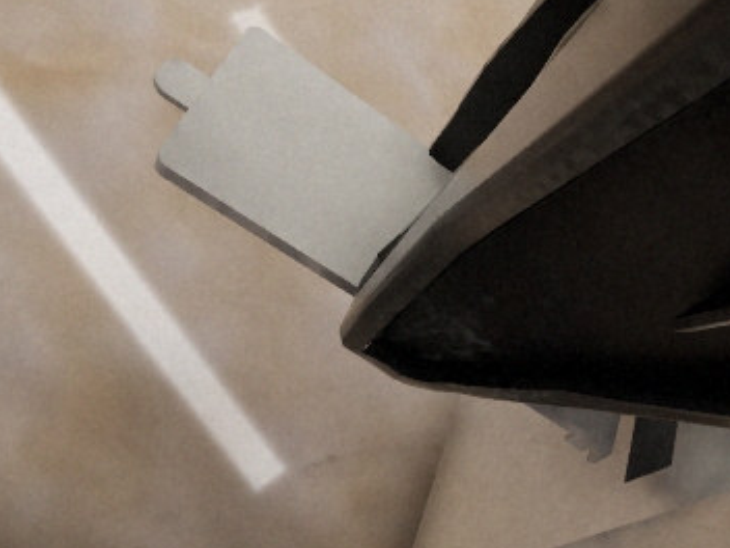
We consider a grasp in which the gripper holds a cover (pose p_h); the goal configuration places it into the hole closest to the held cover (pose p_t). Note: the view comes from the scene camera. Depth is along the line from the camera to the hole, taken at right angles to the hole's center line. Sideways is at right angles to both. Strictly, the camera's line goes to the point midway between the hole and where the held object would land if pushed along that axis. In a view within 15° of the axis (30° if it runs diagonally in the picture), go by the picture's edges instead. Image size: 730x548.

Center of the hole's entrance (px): x=661, y=387
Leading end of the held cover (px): x=624, y=383
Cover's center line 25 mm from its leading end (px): x=470, y=280
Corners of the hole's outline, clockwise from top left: x=653, y=321, x=696, y=298, x=671, y=465, x=623, y=483
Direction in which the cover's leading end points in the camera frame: [0.80, 0.49, 0.35]
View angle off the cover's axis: 64°
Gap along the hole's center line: 4.0 mm
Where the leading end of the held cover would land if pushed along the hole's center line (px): x=645, y=398
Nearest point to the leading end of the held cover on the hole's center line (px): x=640, y=371
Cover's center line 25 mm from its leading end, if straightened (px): x=478, y=276
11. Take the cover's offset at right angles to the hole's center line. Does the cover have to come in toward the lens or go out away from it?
in
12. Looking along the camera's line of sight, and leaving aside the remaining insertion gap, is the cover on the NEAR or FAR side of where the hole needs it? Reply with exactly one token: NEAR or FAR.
FAR
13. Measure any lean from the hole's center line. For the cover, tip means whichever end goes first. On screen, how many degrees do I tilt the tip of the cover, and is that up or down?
2°, down
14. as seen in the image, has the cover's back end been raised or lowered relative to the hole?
it's been lowered.
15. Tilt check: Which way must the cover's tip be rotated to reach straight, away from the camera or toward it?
The tip must be rotated 5° away from the camera.
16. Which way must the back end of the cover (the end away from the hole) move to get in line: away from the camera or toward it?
Toward it
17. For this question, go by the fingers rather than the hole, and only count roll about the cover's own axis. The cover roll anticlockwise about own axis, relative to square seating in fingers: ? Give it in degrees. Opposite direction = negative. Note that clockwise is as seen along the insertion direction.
-1
